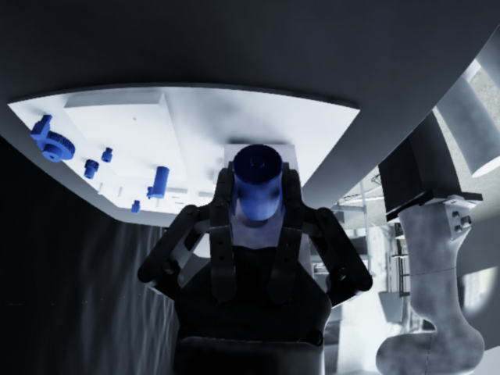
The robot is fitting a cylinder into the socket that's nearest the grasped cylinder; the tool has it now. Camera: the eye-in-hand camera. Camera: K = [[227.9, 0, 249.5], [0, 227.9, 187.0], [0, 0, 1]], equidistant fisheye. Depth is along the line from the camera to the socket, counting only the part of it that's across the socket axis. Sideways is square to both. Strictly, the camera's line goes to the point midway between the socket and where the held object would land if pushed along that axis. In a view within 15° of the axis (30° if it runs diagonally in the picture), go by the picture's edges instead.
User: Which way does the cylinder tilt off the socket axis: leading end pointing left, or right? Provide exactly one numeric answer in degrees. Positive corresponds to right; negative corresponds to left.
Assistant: 10
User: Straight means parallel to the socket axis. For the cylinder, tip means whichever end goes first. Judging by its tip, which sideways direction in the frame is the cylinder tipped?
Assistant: Right
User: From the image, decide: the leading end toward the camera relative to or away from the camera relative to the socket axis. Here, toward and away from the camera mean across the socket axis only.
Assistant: Away
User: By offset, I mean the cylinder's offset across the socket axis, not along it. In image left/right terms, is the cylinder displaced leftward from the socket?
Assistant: No
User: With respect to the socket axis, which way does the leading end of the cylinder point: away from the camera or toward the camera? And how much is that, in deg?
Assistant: 4 deg toward
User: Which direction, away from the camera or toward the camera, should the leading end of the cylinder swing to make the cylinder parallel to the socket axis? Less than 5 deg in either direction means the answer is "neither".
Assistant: neither
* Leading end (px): (258, 203)
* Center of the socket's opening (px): (253, 209)
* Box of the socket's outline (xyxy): [234, 191, 271, 228]
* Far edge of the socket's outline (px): (259, 193)
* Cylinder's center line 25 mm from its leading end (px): (258, 189)
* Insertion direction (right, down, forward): [-0.10, 0.38, 0.92]
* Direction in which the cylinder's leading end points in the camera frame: [0.05, 0.50, 0.87]
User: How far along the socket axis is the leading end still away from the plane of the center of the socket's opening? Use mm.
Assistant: Can't tell exactly at this size: about 0 to 11 mm. A closer look would help.
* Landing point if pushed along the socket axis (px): (258, 205)
